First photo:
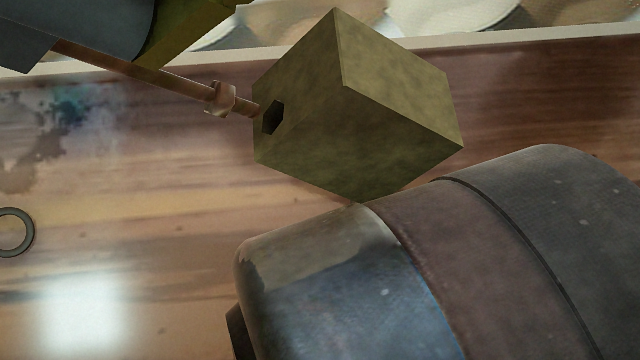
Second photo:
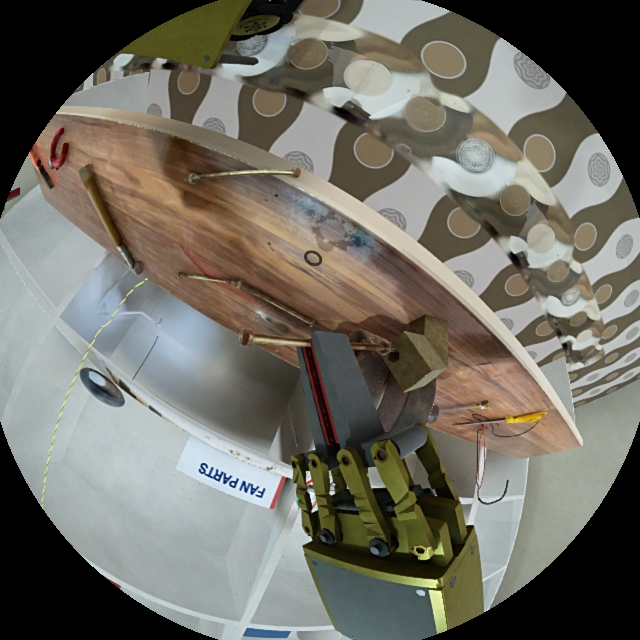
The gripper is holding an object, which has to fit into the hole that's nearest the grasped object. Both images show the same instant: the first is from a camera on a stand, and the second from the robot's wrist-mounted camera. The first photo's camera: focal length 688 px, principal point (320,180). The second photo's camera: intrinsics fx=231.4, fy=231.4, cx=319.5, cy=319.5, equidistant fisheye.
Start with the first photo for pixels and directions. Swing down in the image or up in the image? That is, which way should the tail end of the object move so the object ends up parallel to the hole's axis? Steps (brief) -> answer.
Leading end at (256,112)
50 mm back along its center line: (86,53)
If it were straight, that would be at (91,38)
The difference has a component of 15.8 px down in the image
At about 4.05 px/mm, that's 15.8 / 4.05 = 3.9 mm
Its tail end leans asin(3.9 / 50) = 4° that way, so its leading end points up in the image
Answer: Up

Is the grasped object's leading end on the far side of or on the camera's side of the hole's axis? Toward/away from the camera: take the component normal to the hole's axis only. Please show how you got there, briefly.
The first photo: leading end at (256,112), hole at (272,117)
The second photo: leading end at (392,348), hole at (393,355)
Let g be the gap along the axis, d the offset away from the first photo's camera, and s the offset downward in the first photo
s ≈ 0.6 mm
In the first photo it looks 4.8 mm out along the axis: 0.88 g + 0.48 d = 4.8
In the second photo it looks -6.1 mm across the axis (down is positive): -0.99 d - 0.15 s = -6.1
Solving: g = 2.1 mm, d = 6.1 mm
Answer: Far side
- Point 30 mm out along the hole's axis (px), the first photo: (179,75)
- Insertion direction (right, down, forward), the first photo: [0.76, 0.31, 0.57]
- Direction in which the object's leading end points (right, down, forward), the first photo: [0.79, 0.23, 0.57]
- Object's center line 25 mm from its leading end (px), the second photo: (374,347)
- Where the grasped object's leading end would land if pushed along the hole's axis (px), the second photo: (394,348)
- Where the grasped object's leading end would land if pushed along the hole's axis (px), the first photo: (262,114)
